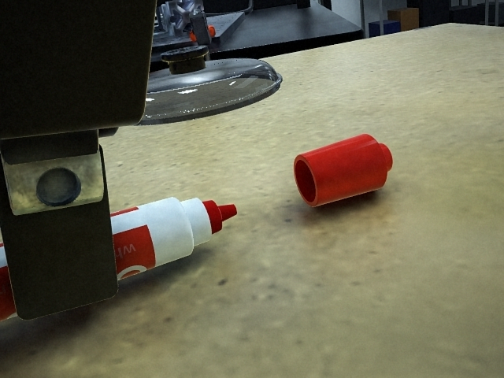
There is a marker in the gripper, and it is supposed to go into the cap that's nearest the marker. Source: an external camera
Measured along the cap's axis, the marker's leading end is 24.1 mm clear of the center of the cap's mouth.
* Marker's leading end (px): x=234, y=209
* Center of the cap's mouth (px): x=305, y=181
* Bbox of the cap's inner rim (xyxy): [295, 159, 315, 202]
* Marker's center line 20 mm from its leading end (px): x=167, y=230
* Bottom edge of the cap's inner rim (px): x=311, y=202
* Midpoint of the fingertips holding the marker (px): x=61, y=283
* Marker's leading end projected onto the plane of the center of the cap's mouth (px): x=310, y=186
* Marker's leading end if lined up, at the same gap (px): x=230, y=203
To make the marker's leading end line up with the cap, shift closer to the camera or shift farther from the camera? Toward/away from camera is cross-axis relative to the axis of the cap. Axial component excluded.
Farther
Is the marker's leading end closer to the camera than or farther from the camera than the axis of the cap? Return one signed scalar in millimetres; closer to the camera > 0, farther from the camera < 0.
3
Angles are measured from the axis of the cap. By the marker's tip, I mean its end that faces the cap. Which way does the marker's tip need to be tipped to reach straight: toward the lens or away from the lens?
Toward the lens, by 9°.
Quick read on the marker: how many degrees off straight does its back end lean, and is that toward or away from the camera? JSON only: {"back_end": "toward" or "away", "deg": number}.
{"back_end": "toward", "deg": 9}
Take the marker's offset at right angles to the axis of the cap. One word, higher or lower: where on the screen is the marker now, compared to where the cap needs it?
lower
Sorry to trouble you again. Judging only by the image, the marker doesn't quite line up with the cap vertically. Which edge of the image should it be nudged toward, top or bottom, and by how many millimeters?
Top, 2 mm
